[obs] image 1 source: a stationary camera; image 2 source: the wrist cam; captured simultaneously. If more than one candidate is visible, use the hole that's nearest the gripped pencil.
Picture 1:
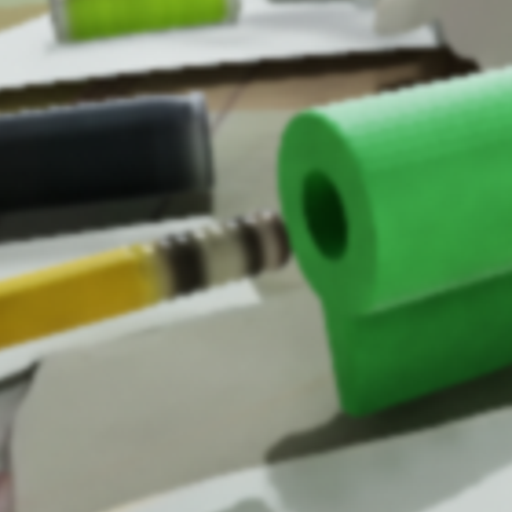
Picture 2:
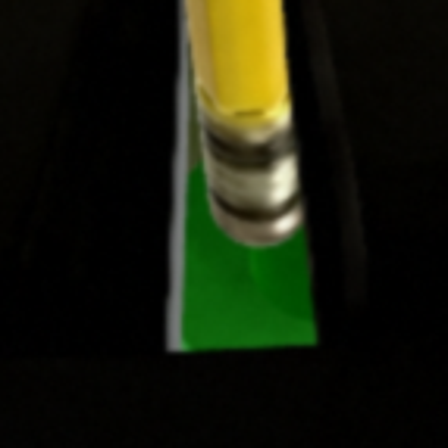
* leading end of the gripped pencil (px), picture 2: [260, 206]
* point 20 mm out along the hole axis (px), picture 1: [183, 251]
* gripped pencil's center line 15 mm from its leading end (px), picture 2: [250, 101]
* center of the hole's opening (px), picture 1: [324, 215]
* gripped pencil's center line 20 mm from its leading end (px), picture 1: [128, 279]
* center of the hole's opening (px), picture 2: [326, 253]
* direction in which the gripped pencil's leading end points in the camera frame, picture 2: [0.06, 0.65, 0.76]
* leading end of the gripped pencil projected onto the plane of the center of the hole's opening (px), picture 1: [342, 221]
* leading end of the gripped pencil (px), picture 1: [278, 238]
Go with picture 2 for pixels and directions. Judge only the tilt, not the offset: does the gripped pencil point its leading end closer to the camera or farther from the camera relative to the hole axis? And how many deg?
1 degree closer
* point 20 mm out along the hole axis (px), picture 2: [317, 123]
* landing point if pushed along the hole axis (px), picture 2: [266, 263]
